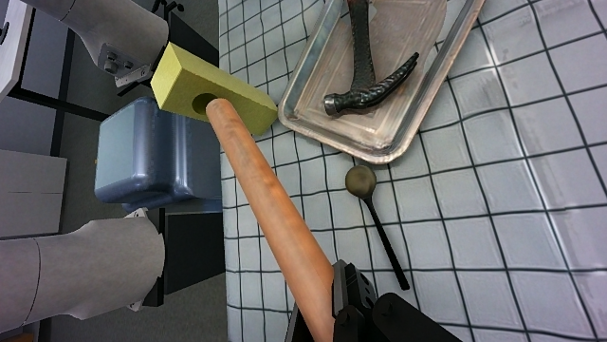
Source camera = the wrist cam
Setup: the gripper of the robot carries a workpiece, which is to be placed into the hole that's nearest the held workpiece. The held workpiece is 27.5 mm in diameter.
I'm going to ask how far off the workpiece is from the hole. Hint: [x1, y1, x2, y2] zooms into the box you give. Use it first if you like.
[150, 70, 280, 200]
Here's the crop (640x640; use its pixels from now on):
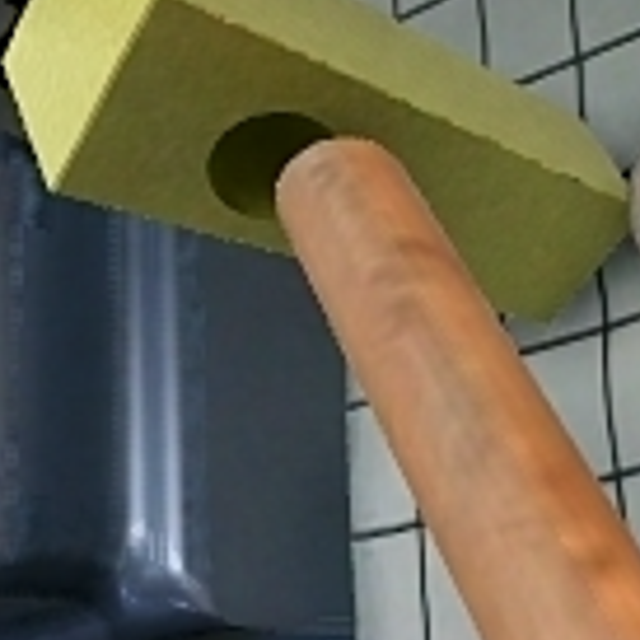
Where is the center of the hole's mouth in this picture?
x=279, y=168
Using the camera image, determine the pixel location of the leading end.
x=344, y=195
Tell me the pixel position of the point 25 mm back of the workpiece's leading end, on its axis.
x=381, y=262
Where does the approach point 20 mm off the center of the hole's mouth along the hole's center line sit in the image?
x=310, y=229
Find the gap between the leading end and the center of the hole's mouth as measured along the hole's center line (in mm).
19.0 mm
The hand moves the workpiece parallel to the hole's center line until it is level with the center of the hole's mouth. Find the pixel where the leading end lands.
x=313, y=137
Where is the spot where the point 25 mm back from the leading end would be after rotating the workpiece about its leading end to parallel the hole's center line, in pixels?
x=387, y=277
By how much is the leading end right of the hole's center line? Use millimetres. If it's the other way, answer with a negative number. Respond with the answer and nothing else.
9.5
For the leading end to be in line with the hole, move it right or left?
Left
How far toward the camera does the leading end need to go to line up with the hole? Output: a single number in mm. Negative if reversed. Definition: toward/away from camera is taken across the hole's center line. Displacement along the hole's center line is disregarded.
-4.4
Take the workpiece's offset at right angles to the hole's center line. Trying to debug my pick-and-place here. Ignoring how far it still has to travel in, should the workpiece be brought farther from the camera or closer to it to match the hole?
Farther
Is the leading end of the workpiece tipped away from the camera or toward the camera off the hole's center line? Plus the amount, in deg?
Away, 9°
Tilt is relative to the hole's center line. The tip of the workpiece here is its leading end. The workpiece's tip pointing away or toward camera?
away
